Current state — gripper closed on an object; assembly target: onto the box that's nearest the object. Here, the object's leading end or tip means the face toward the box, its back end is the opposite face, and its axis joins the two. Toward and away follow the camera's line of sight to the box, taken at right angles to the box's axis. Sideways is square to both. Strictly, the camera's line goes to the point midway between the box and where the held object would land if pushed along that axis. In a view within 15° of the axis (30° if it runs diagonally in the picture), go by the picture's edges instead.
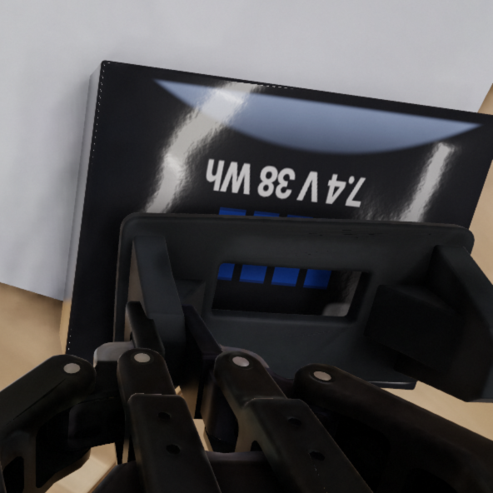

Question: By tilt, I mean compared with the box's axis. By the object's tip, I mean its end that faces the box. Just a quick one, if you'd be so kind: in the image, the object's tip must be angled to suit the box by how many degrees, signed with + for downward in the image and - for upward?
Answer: +7.7°
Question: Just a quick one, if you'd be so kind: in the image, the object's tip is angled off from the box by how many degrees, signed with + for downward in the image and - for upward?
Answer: -7.7°
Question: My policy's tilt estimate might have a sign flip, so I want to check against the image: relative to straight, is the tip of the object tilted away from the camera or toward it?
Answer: The tip is tilted away from the camera.
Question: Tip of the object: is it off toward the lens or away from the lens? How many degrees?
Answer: Away from the lens, 1.9°
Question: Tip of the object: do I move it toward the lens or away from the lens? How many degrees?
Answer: Toward the lens, 1.9°
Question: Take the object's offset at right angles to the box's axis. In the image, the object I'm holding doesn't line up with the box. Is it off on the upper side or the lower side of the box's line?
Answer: lower
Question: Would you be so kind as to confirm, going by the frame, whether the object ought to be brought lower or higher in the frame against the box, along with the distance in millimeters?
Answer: Higher, 18.8 mm
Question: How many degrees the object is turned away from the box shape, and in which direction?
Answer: 4.6° counterclockwise
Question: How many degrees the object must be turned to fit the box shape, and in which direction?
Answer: 4.6° clockwise
